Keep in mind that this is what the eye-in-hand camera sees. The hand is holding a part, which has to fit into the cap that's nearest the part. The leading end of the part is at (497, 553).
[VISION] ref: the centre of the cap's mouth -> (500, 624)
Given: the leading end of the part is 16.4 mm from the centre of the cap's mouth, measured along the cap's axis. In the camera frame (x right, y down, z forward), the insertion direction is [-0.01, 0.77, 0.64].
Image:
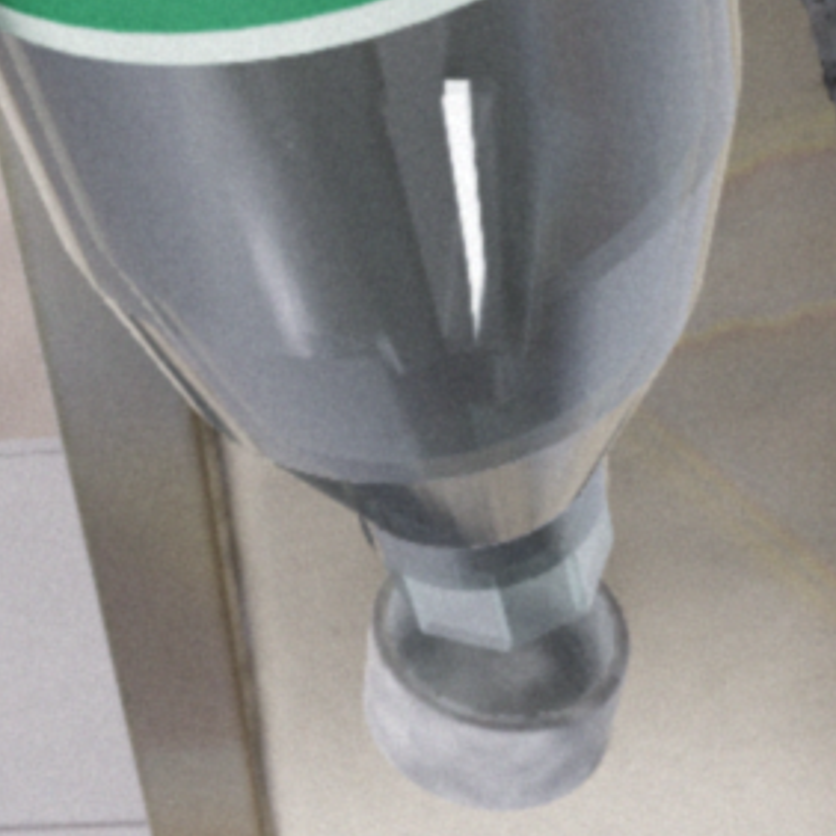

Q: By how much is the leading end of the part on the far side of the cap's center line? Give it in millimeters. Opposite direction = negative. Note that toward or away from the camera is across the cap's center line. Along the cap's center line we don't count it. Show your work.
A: Leading end at (497, 553), cap at (500, 624)
Gap along the axis ≈ 16.4 mm
Pushed straight in, it lands at (482, 652)
Its miss has a component of 31.3 px closer to the camera
Scale that way ≈ 7.08 px/mm
Offset = 31.3 / 7.08 = 4.4 mm
Answer: -4.4
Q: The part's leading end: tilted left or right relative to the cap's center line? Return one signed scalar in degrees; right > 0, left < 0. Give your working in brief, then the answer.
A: Leading end at (497, 553)
50 mm back along its center line: (411, 220)
If it were straight, that would be at (559, 171)
The difference has a component of 135.2 px left
At about 11.7 px/mm, that's 135.2 / 11.7 = 11.6 mm
Its rear end leans asin(11.6 / 50) = 13° that way, so its leading end points right
Answer: 13
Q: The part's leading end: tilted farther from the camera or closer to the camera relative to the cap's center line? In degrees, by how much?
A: 9 degrees farther
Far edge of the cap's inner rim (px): (513, 541)
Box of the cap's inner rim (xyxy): [390, 540, 613, 716]
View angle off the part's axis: 35 degrees
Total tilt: 16 degrees
